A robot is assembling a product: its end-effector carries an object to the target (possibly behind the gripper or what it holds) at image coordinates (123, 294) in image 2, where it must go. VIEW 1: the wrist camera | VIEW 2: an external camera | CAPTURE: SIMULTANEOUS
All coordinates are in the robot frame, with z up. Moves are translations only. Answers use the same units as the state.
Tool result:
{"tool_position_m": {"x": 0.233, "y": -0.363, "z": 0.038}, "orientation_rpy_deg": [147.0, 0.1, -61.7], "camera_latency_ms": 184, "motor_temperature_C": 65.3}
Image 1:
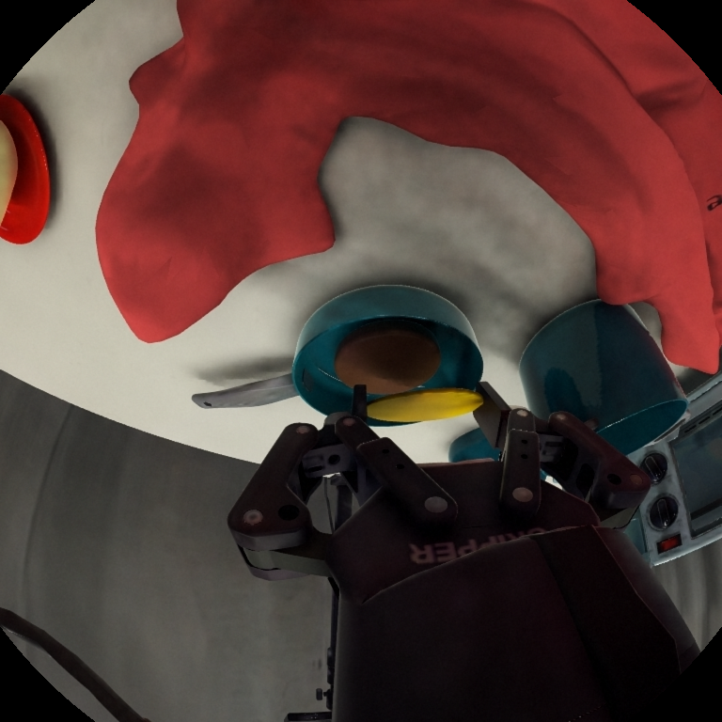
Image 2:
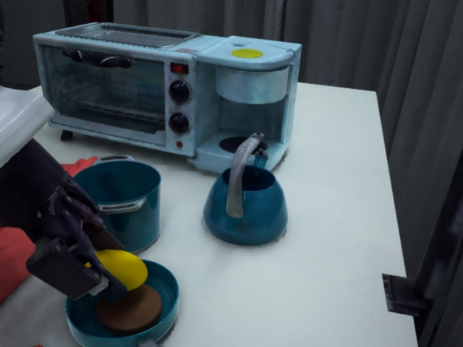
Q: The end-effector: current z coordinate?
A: 0.038 m
